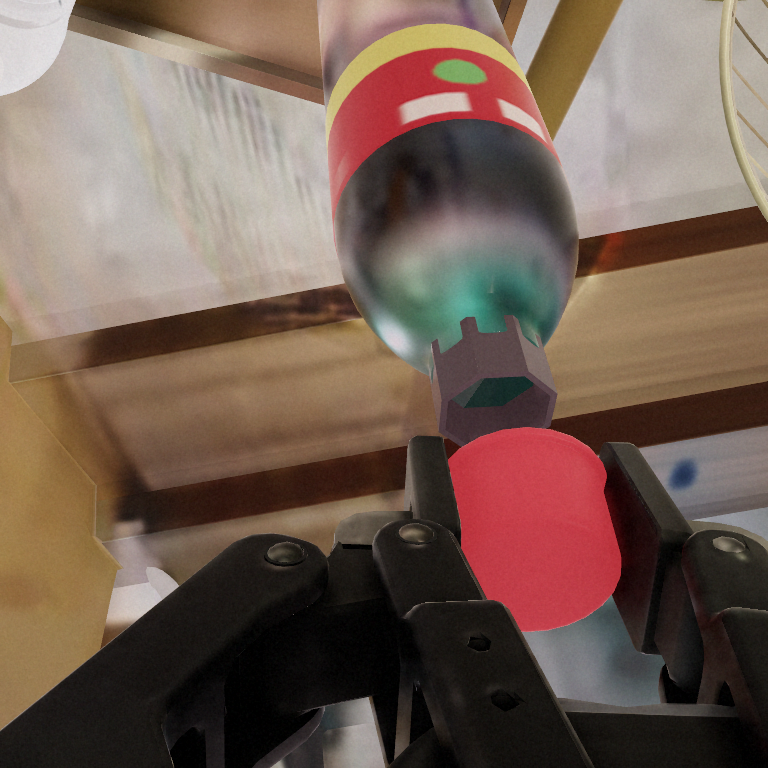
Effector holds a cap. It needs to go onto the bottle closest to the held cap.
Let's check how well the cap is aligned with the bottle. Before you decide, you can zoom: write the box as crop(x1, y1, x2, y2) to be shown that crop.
crop(308, 280, 768, 740)
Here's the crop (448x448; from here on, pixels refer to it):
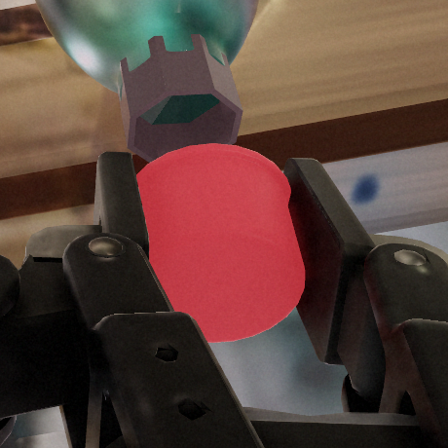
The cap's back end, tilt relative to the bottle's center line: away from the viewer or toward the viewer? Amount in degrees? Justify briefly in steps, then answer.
If it were straight, the cap would be seen about 54° from end-on
It's seen about 45° from end-on
Its back end leans 54 - 45 = 9° toward the viewer, so its leading end points away from the viewer
So: toward, 9°
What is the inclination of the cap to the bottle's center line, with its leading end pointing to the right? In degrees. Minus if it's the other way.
3
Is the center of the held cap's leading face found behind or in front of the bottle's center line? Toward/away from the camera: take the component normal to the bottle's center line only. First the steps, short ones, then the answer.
Leading end at (206, 207), bottle at (183, 130)
Gap along the axis ≈ 24.0 mm
Pushed straight on, it lands at (183, 118)
Its miss has a component of 12.0 px toward the viewer
Scale that way ≈ 3.11 px/mm
Offset = 12.0 / 3.11 = 3.9 mm
So: in front
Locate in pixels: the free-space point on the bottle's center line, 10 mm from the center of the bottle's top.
(192, 165)
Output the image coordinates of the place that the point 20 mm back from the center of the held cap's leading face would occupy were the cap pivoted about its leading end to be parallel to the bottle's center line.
(228, 297)
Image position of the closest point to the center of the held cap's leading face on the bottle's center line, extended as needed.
(206, 219)
